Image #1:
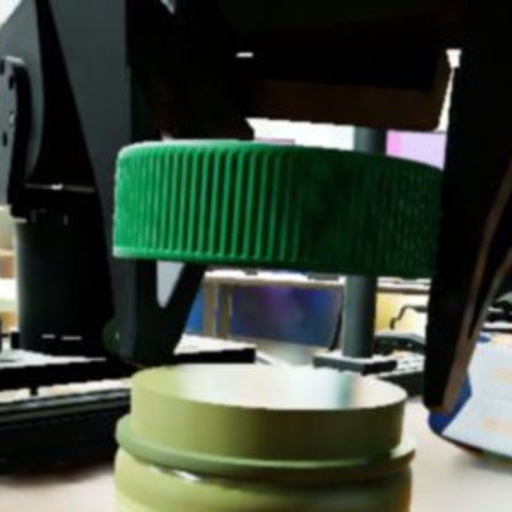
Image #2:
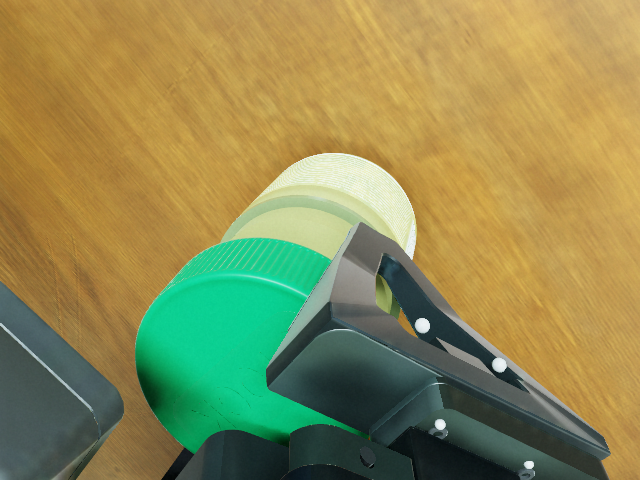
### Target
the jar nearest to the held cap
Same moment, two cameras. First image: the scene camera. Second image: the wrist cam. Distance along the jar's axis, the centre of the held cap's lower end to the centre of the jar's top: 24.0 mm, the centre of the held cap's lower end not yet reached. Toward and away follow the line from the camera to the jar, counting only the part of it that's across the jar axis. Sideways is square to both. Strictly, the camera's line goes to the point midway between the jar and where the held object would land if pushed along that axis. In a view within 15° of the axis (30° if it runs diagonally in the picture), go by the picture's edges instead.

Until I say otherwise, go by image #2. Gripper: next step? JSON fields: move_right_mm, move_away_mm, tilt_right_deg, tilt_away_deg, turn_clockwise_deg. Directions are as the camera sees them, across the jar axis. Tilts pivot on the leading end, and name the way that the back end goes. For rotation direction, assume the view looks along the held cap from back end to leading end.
{"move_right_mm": 0.3, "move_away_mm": -0.1, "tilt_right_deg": -1, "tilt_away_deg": -1, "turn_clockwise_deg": 0}
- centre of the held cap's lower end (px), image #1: [276, 267]
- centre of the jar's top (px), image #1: [269, 383]
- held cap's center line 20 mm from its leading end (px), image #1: [284, 163]
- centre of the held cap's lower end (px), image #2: [273, 344]
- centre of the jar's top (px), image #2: [296, 304]
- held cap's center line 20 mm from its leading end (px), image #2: [250, 387]
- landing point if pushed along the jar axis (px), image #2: [295, 303]
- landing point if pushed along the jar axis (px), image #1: [269, 383]
